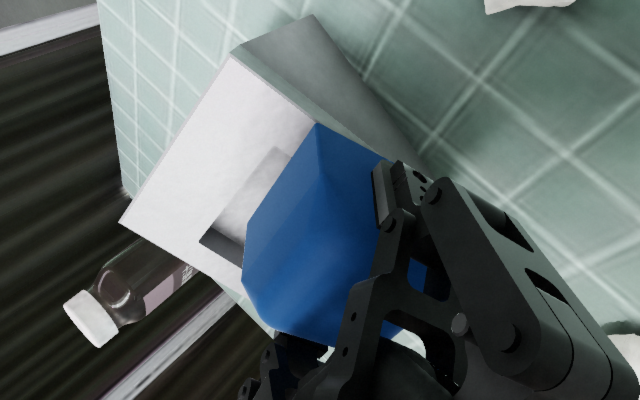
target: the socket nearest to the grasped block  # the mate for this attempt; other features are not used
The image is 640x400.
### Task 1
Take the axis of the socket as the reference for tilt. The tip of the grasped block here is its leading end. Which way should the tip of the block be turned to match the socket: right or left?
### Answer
Right
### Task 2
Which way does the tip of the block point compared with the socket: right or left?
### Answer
Left
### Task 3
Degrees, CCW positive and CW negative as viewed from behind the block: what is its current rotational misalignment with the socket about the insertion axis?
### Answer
6.2°
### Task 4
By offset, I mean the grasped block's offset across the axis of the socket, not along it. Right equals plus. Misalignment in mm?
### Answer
22.3 mm
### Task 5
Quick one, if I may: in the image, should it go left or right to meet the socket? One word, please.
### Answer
left
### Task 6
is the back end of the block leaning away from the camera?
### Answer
yes
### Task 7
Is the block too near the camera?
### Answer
Yes
